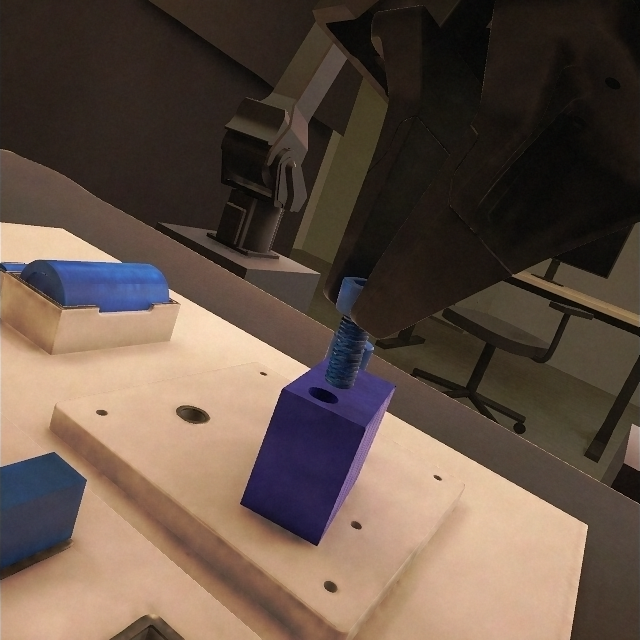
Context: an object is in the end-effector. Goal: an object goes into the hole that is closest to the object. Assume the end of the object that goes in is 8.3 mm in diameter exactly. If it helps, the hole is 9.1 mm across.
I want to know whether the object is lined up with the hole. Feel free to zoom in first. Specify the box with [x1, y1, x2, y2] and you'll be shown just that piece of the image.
[250, 280, 390, 420]
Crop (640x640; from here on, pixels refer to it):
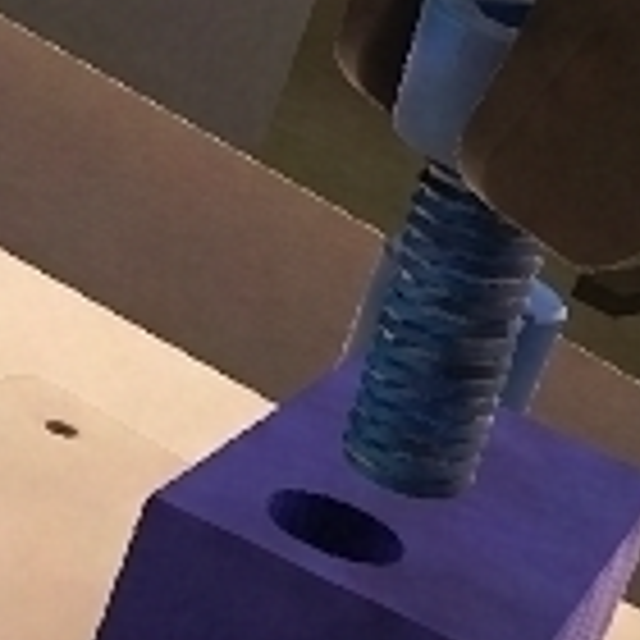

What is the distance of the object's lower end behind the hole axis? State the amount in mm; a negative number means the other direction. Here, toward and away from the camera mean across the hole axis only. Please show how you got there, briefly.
Bottom at (406, 465), hole at (334, 526)
Gap along the axis ≈ 6.1 mm
Pushed straight in, it lands at (371, 555)
Its miss has a component of 13.4 px toward the viewer
Scale that way ≈ 6.12 px/mm
Offset = 13.4 / 6.12 = 2.2 mm
Final answer: -2.2
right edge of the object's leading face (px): (473, 486)
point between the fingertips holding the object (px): (472, 180)
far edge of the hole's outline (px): (344, 501)
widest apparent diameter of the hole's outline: 151 px
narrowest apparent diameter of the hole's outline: 55 px
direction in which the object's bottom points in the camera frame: [-0.25, 0.92, 0.31]
